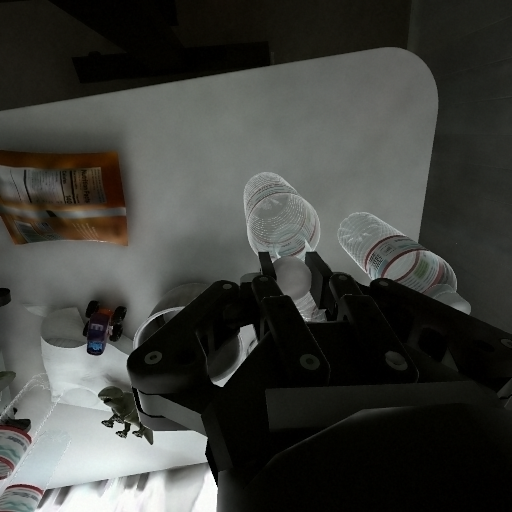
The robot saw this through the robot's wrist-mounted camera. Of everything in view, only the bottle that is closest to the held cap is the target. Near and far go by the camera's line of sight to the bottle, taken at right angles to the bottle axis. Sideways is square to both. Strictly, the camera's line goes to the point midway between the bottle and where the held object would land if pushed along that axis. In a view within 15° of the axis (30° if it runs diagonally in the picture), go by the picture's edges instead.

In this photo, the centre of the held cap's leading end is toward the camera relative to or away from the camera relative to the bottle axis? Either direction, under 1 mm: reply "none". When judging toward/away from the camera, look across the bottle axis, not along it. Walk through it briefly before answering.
Leading end at (287, 276), bottle at (291, 248)
Gap along the axis ≈ 25.7 mm
Pushed straight on, it lands at (281, 258)
Its miss has a component of 5.2 px away from the camera
Scale that way ≈ 1.19 px/mm
Offset = 5.2 / 1.19 = 4.4 mm
Final answer: Away
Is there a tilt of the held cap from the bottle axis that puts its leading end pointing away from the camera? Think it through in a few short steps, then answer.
If it were straight, the held cap would be seen about 33° from end-on
It's seen about 22° from end-on
Its rear end leans 33 - 22 = 11° toward the camera, so its leading end points away from the camera
Final answer: Yes
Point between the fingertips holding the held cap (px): (286, 264)
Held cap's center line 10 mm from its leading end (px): (291, 281)
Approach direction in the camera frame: [-0.08, -0.44, 0.89]
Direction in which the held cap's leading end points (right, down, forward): [-0.07, -0.24, 0.97]
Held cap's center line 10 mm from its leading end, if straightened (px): (291, 284)
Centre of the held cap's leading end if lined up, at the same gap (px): (299, 265)
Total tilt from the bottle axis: 12°
